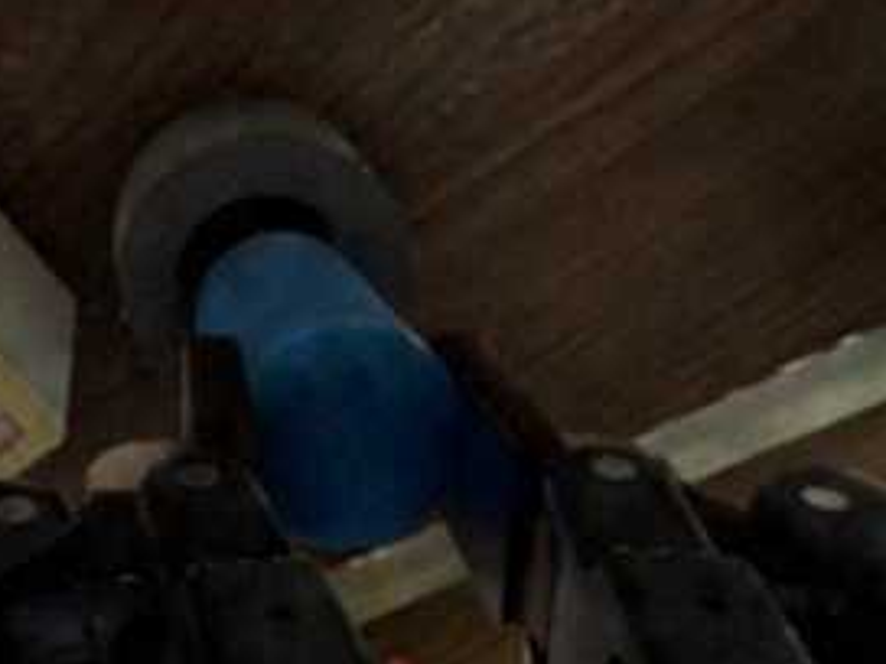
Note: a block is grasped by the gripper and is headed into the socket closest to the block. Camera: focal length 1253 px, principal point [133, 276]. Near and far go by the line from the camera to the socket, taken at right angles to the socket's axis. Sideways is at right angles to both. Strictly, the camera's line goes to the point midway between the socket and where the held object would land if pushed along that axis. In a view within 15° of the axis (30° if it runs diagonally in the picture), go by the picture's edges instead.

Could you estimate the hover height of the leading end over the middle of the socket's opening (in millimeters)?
1.6
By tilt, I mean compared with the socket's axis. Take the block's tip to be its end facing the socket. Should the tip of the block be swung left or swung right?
It should be swung right.
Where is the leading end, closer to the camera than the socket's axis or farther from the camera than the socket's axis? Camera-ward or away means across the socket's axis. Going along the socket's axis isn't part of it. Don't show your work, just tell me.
farther
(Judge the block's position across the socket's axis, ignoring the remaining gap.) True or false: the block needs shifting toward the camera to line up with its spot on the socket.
True
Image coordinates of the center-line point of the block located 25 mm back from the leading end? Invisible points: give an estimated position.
[303, 357]
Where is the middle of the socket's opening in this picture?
[264, 280]
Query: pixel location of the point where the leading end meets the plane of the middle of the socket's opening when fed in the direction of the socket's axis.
[277, 311]
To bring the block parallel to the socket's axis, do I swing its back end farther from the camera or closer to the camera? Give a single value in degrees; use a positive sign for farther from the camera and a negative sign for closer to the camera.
5
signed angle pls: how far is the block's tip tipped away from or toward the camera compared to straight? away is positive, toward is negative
+5°
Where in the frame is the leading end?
[279, 314]
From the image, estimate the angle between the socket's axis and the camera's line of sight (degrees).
20
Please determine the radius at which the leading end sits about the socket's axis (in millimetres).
6.2
